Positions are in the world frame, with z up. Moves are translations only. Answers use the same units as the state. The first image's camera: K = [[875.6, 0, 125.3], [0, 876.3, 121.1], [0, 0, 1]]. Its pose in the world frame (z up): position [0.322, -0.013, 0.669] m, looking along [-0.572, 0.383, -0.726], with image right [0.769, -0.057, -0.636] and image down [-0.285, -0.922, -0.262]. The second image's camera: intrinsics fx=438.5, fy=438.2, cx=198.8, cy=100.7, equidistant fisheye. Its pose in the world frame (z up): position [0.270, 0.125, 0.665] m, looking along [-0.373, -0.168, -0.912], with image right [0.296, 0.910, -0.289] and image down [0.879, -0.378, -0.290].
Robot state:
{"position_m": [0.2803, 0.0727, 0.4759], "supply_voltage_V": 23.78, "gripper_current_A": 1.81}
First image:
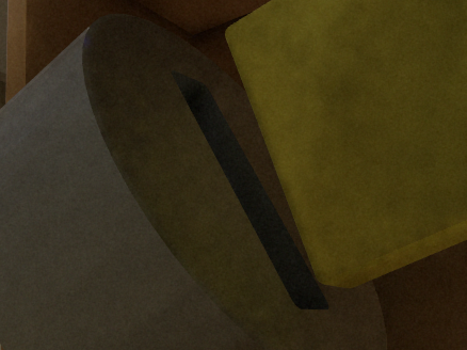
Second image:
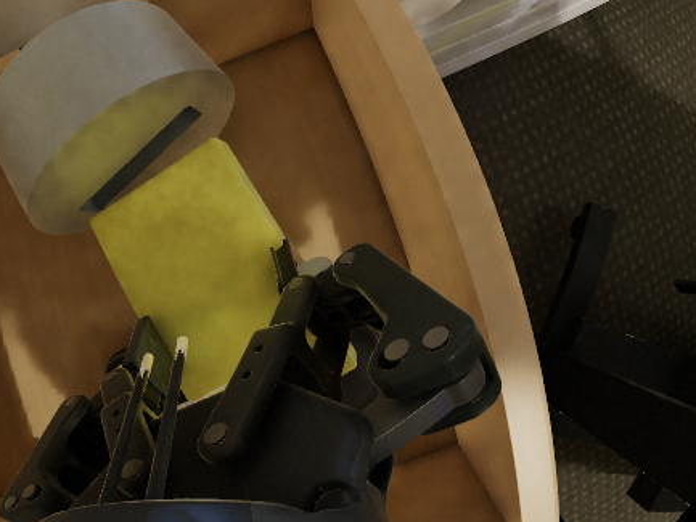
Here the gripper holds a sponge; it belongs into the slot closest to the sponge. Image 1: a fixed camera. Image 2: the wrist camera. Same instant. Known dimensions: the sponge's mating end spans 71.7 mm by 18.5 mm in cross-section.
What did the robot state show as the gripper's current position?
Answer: [0.2803, 0.0727, 0.4759]
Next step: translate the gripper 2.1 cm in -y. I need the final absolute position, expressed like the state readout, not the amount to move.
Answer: [0.2803, 0.0517, 0.4759]
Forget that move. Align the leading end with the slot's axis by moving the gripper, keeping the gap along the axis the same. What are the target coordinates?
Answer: [0.2806, 0.0719, 0.4762]
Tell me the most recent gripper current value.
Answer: 1.81 A
